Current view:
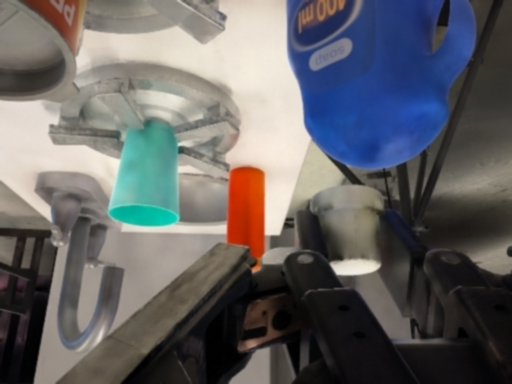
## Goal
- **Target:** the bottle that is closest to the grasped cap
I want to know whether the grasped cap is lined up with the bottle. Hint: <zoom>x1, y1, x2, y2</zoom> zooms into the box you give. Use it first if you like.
<zoom>210, 90, 440, 320</zoom>
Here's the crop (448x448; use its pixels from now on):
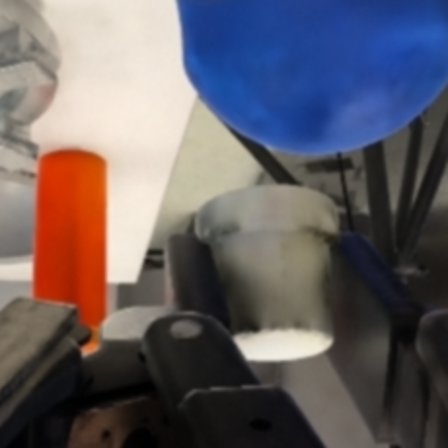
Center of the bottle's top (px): (338, 141)
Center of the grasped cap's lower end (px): (264, 214)
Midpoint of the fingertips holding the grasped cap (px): (260, 283)
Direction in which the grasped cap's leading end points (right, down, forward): [0.01, -0.90, 0.43]
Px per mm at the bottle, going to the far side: 2.2
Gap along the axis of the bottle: 15.9 mm
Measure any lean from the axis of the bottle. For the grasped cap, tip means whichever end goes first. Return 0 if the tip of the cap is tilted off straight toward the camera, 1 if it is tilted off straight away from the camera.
1
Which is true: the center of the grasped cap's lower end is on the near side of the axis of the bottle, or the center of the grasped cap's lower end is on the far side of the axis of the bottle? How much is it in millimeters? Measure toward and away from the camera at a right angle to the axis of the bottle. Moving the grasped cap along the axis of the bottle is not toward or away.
Near side, 5.9 mm
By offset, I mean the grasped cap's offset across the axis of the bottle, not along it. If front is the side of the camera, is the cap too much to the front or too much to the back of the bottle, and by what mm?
Too much to the front, 5.9 mm.
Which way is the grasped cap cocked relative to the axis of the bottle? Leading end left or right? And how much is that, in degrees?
Left, 1 degree
